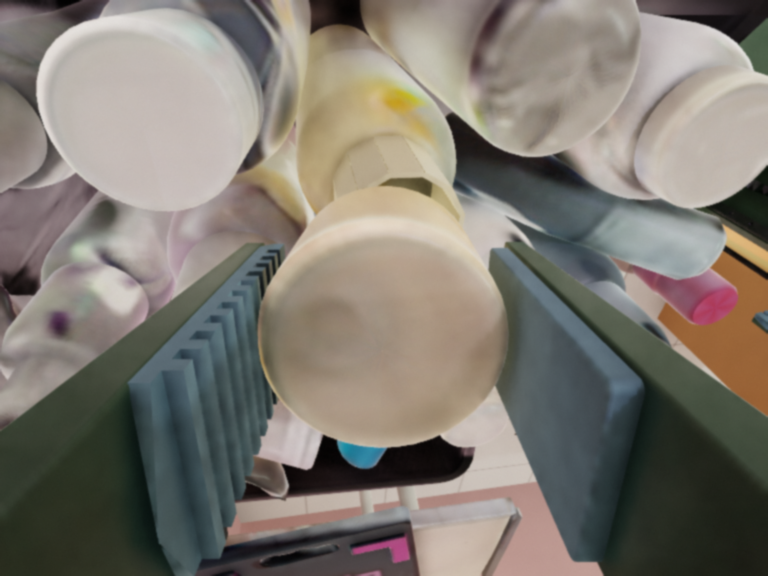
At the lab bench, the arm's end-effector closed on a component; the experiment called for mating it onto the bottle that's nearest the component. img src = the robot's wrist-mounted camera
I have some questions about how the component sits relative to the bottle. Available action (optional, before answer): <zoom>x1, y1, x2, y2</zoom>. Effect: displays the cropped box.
<zoom>170, 40, 570, 440</zoom>
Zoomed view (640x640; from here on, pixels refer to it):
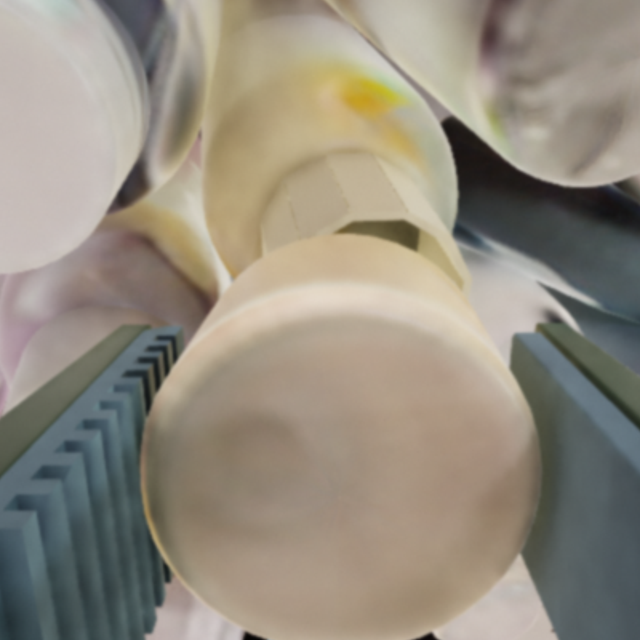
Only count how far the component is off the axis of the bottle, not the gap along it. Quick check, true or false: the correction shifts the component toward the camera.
False
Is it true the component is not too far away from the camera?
Yes
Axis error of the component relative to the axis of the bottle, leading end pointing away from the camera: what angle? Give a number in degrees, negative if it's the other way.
17
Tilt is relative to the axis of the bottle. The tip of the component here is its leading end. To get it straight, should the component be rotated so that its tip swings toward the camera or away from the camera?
Toward the camera
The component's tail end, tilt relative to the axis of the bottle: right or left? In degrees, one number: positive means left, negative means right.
4
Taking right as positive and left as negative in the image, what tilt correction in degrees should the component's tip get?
-4°
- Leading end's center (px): [343, 380]
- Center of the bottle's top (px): [373, 307]
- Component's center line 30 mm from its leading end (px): [345, 485]
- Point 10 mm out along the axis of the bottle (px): [385, 339]
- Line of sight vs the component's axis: 20°
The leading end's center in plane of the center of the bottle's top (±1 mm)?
No
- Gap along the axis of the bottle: 22.4 mm
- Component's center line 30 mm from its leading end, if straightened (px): [390, 546]
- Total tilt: 18°
